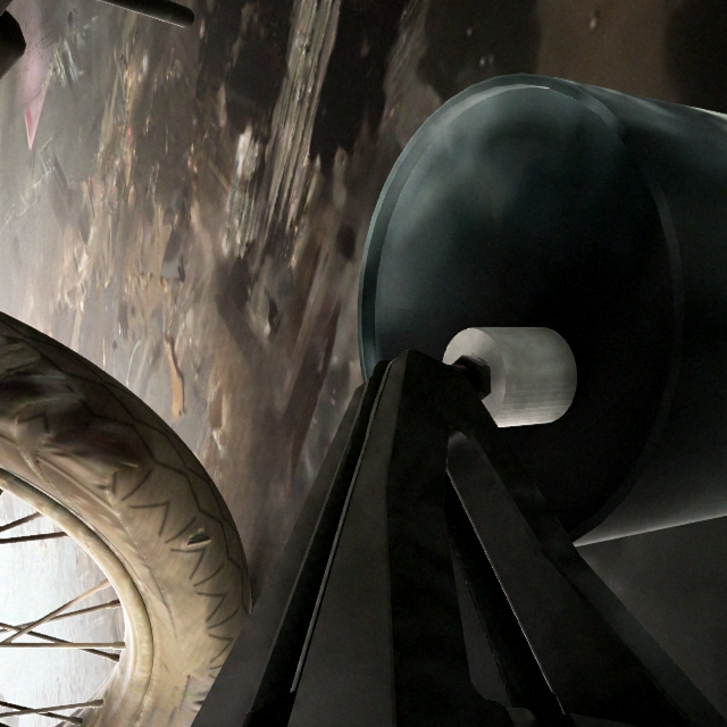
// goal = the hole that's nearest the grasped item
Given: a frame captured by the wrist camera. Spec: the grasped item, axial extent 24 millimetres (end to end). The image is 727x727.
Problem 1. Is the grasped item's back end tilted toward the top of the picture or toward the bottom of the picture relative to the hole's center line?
Up

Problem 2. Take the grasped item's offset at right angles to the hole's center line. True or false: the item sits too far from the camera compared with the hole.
False

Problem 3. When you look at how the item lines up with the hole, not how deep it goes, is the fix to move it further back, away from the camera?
Yes

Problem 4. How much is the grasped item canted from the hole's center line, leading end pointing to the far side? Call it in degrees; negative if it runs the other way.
+12

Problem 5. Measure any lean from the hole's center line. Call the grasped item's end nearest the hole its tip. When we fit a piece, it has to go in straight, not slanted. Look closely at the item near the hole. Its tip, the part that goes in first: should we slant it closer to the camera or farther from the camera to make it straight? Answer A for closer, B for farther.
A
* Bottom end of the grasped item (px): (475, 381)
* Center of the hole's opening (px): (471, 378)
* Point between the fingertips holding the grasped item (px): (414, 380)
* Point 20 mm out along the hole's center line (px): (381, 382)
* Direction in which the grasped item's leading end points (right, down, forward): [0.72, 0.04, 0.70]
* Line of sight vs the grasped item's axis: 38 degrees
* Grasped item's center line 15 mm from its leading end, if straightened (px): (407, 384)
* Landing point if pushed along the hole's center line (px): (482, 380)
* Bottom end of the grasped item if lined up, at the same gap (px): (464, 378)
